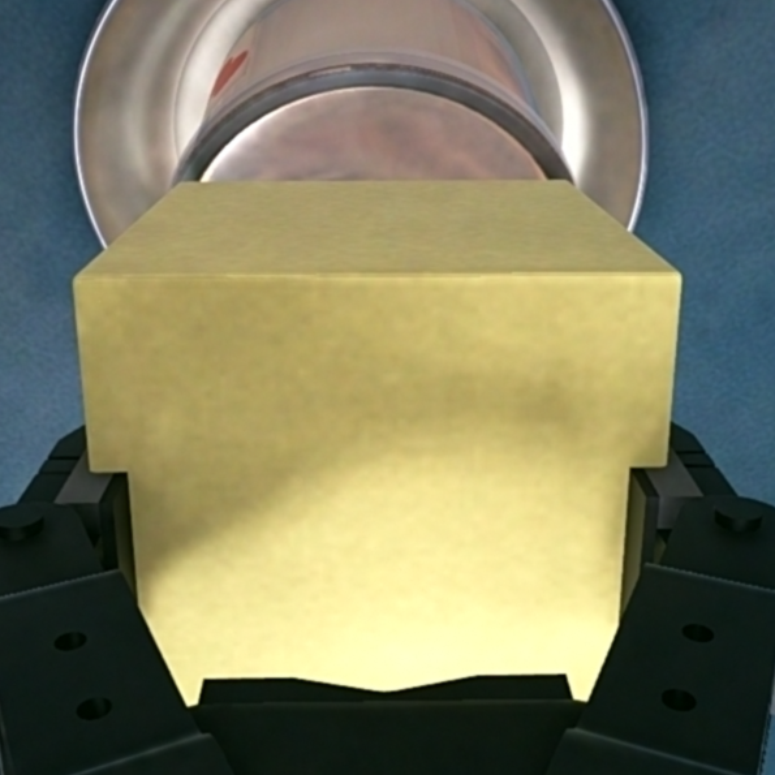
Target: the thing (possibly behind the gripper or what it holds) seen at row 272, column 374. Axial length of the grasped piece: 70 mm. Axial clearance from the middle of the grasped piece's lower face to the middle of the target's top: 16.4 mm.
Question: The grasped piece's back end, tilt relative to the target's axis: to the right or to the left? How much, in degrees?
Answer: 0 degrees
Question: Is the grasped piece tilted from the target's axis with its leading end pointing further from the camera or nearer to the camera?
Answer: further
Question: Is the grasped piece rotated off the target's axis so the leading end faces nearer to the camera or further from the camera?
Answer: further
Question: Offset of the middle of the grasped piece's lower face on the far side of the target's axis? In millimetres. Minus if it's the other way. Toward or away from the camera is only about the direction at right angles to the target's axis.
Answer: 11
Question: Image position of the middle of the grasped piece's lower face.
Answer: (375, 367)
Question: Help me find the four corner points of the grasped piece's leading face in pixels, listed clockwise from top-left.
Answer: (177, 180), (569, 179), (552, 535), (199, 539)
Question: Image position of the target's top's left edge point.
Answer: (158, 275)
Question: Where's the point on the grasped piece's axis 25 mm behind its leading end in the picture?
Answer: (376, 417)
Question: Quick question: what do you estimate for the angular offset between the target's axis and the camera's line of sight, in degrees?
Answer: 31
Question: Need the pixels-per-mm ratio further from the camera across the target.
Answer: 4.4
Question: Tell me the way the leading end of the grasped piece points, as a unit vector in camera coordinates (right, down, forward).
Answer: [-0.02, -0.29, 0.96]
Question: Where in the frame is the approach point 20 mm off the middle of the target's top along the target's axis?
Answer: (375, 331)
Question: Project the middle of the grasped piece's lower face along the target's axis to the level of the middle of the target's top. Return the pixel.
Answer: (374, 319)
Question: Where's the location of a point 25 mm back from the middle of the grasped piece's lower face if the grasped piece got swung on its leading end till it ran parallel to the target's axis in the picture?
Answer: (376, 456)
